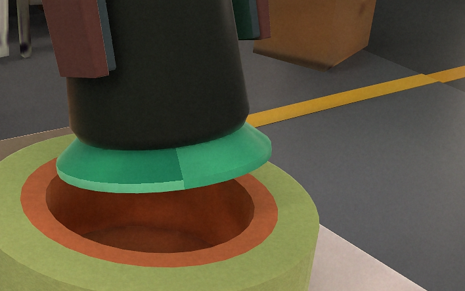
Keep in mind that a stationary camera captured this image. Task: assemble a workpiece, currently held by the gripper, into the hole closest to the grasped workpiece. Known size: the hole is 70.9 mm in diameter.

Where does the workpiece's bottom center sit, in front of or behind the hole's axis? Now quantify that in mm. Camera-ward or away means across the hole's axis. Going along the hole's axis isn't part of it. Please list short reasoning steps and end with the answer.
Bottom at (165, 158), hole at (151, 198)
Gap along the axis ≈ 17.5 mm
Pushed straight in, it lands at (160, 204)
Its miss has a component of 5.9 px toward the viewer
Scale that way ≈ 1.41 px/mm
Offset = 5.9 / 1.41 = 4.2 mm
Final answer: 4.2 mm in front

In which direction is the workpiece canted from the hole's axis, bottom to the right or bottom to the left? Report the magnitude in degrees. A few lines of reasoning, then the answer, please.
Bottom at (165, 158)
30 mm back along its center line: (156, 68)
If it were straight, that would be at (172, 73)
The difference has a component of 17.0 px to the left
At about 3.16 px/mm, that's 17.0 / 3.16 = 5.4 mm
Its top leans asin(5.4 / 30) = 10° that way, so its bottom points to the right
Final answer: 10° right

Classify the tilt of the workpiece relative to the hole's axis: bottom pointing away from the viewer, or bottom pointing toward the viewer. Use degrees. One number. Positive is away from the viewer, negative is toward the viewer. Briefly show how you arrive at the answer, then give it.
If it were straight, the workpiece would be seen about 64° from end-on
It's seen about 74° from end-on
Its top leans 74 - 64 = 10° away from the viewer, so its bottom points toward the viewer
Final answer: -10

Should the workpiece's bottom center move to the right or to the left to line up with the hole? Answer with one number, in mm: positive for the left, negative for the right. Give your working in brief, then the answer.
Bottom at (165, 158), hole at (151, 198)
Gap along the axis ≈ 17.5 mm
Pushed straight in, it lands at (160, 204)
Its miss has a component of 10.0 px to the right
Scale that way ≈ 2.95 px/mm
Offset = 10.0 / 2.95 = 3.4 mm
Final answer: 3.4
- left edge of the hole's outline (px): (46, 189)
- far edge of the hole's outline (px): (155, 153)
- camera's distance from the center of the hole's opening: 30.6 cm
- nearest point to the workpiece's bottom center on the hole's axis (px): (155, 152)
